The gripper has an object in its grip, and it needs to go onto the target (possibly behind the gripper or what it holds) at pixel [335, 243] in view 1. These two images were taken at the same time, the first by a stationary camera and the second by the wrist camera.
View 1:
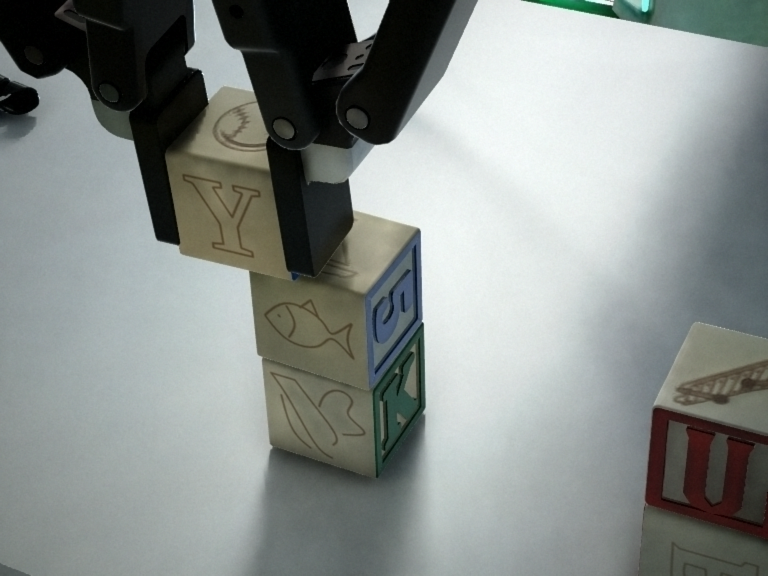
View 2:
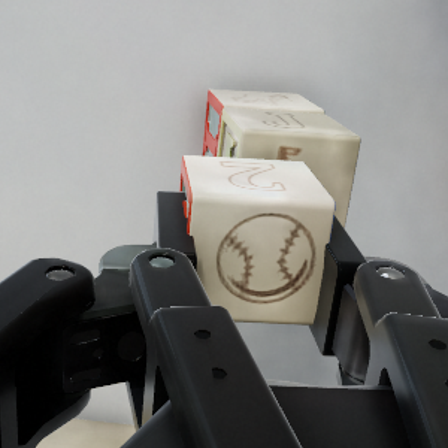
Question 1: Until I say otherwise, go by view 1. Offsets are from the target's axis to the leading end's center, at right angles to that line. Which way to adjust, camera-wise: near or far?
Near.
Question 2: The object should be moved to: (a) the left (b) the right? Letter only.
b
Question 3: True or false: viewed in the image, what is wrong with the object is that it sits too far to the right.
False
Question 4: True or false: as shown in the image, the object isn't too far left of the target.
False
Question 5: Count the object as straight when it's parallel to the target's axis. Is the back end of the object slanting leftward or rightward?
It slants leftward.
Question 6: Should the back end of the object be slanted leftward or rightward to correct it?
It should be slanted rightward.
